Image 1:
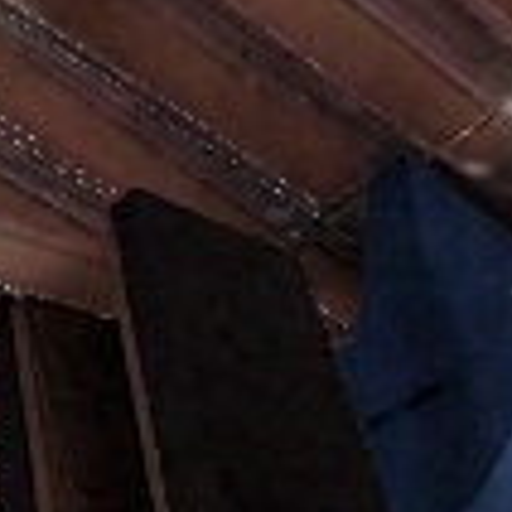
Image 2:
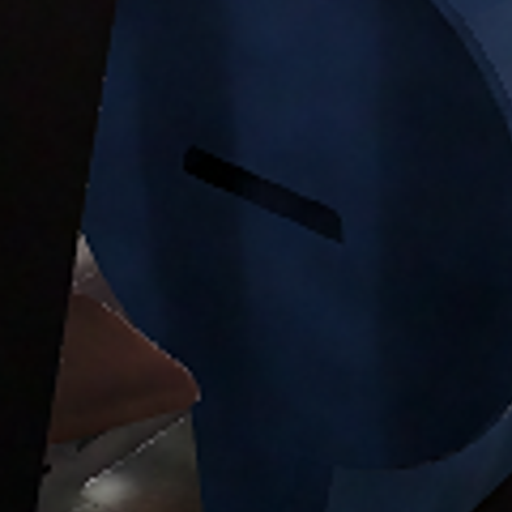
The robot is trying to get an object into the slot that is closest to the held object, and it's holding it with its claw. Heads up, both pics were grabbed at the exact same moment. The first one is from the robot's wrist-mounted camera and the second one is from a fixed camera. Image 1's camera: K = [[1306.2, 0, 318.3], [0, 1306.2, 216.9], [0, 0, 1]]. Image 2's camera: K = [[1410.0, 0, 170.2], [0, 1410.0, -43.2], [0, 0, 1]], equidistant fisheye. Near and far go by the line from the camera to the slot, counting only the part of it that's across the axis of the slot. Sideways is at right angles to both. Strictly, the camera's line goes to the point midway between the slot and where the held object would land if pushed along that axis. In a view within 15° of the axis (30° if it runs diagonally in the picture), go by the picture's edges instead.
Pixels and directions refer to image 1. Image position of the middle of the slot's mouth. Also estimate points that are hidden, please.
(401, 408)

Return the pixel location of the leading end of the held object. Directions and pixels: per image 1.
(325, 350)

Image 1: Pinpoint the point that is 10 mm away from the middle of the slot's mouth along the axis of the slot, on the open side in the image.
(348, 377)

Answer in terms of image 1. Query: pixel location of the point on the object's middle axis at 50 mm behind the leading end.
(16, 254)

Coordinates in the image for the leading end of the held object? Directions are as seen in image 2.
(144, 338)

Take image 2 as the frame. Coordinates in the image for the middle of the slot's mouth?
(260, 191)

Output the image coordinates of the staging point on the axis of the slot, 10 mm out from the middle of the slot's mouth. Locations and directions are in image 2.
(150, 255)

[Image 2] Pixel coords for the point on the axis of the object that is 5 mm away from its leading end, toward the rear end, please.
(81, 351)

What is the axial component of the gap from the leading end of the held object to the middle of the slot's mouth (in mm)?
12.3 mm

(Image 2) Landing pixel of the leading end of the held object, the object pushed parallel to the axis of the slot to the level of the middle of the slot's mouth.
(279, 254)

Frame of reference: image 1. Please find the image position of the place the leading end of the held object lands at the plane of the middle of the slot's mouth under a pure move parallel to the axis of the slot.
(389, 388)

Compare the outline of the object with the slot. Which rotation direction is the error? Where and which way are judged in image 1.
Clockwise

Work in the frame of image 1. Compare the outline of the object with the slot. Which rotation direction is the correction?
Counterclockwise

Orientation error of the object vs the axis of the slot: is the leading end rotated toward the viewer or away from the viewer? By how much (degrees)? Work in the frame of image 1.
away, 15°

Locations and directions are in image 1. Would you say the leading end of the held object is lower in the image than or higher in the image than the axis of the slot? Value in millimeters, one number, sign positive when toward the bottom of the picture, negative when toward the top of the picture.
-1.5

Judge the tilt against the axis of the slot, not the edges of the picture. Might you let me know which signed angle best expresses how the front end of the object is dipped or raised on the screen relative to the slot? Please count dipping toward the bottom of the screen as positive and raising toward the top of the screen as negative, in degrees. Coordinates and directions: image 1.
-9°

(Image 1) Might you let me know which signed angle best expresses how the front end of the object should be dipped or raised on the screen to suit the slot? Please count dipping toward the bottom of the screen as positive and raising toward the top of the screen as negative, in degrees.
+9°

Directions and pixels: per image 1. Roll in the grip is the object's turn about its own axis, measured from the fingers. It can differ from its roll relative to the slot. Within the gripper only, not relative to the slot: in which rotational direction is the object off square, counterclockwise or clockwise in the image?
Clockwise

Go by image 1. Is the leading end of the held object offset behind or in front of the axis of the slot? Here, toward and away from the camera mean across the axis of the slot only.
behind
